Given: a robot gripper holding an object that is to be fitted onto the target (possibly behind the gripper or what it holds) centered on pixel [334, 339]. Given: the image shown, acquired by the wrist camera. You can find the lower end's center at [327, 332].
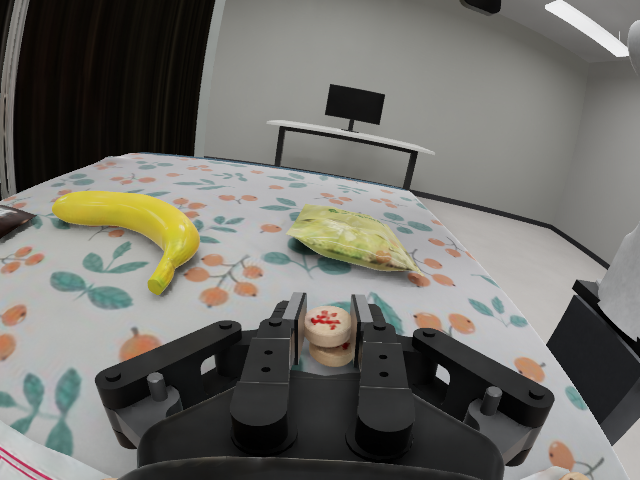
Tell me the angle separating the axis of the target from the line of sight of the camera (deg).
50 deg

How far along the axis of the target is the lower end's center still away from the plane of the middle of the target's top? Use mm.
4.1 mm

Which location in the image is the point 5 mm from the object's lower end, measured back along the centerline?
[327, 325]

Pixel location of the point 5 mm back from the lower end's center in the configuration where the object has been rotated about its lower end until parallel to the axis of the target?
[329, 325]

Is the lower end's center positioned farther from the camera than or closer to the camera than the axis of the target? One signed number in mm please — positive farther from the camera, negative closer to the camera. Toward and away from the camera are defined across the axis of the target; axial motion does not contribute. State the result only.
-0.9

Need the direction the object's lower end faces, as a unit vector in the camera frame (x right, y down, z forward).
[-0.01, 0.92, 0.39]

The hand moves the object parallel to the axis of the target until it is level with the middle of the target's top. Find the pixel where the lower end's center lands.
[326, 338]
